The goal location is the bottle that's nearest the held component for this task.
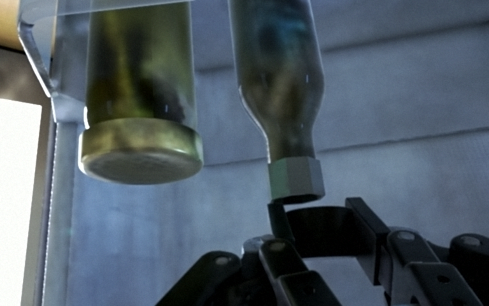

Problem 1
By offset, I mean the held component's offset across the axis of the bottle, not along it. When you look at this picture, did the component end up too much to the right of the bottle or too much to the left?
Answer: right
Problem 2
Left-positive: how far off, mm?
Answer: -8 mm
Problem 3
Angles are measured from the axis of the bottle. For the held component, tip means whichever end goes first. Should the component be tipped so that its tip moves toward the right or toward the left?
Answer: Its tip should move toward the left.
